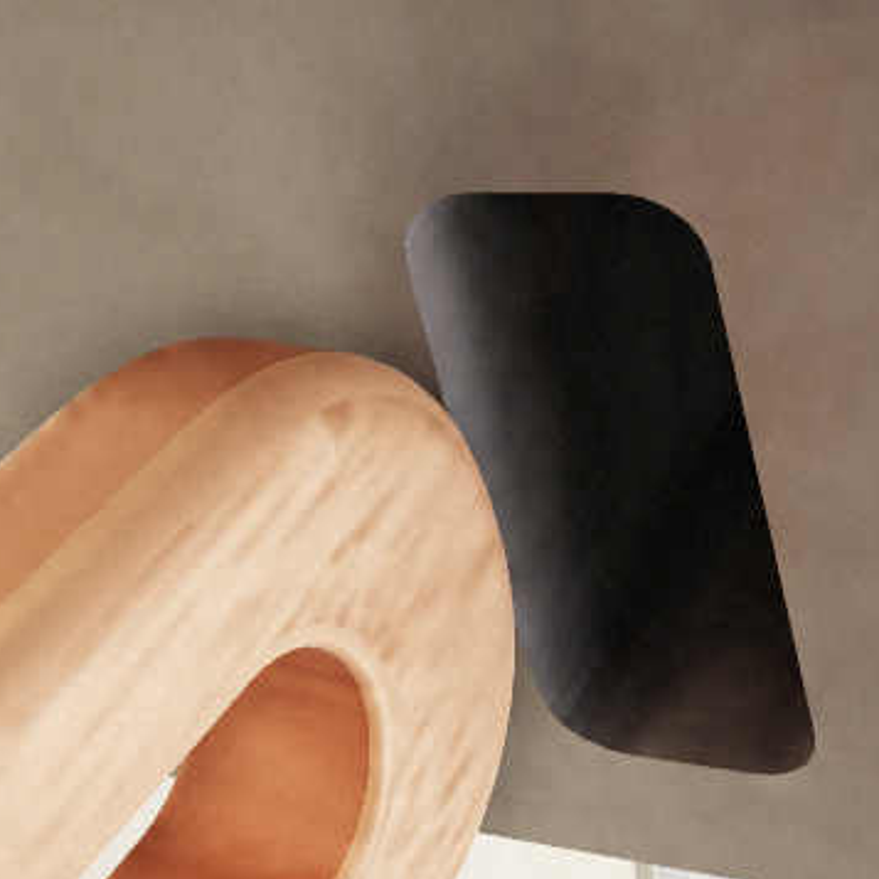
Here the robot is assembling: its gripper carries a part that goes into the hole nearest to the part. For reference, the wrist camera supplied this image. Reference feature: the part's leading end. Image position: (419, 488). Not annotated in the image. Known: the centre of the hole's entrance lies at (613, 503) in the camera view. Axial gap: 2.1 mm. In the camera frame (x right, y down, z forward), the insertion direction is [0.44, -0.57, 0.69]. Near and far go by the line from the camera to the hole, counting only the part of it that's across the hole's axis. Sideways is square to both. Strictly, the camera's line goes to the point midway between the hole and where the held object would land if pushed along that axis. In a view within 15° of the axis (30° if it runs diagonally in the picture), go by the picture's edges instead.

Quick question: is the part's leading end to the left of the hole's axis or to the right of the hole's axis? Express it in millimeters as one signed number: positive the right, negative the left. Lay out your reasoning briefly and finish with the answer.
Leading end at (419, 488), hole at (613, 503)
Gap along the axis ≈ 2.1 mm
Pushed straight in, it lands at (443, 455)
Its miss has a component of 167.1 px to the left
Scale that way ≈ 25.73 px/mm
Offset = 167.1 / 25.73 = 6.5 mm
Answer: -6.5
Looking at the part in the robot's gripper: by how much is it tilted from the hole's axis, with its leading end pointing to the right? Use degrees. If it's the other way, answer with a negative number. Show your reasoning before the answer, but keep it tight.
Leading end at (419, 488)
10 mm back along its center line: (273, 655)
If it were straight, that would be at (294, 658)
The difference has a component of 20.2 px to the left
At about 28.01 px/mm, that's 20.2 / 28.01 = 0.7 mm
Its tail end leans asin(0.7 / 10) = 4° that way, so its leading end points to the right
Answer: 4
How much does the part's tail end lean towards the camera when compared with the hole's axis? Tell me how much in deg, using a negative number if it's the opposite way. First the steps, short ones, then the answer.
Leading end at (419, 488)
10 mm back along its center line: (273, 655)
If it were straight, that would be at (294, 658)
The difference has a component of 10.1 px further from the camera
At about 16.46 px/mm, that's 10.1 / 16.46 = 0.6 mm
Its tail end leans asin(0.6 / 10) = 3° that way, so its leading end points nearer to the camera
Answer: -3
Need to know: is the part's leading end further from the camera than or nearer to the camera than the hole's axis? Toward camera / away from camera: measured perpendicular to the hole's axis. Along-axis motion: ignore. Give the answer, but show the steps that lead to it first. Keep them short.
Leading end at (419, 488), hole at (613, 503)
Gap along the axis ≈ 2.1 mm
Pushed straight in, it lands at (443, 455)
Its miss has a component of 56.3 px further from the camera
Scale that way ≈ 17.6 px/mm
Offset = 56.3 / 17.6 = 3.2 mm
Answer: further
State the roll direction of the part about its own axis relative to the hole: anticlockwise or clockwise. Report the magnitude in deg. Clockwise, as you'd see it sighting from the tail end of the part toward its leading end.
1 degree clockwise
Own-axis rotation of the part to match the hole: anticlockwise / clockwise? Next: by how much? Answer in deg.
1 degree anticlockwise
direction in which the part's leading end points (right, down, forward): [0.52, -0.57, 0.64]
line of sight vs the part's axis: 53 degrees
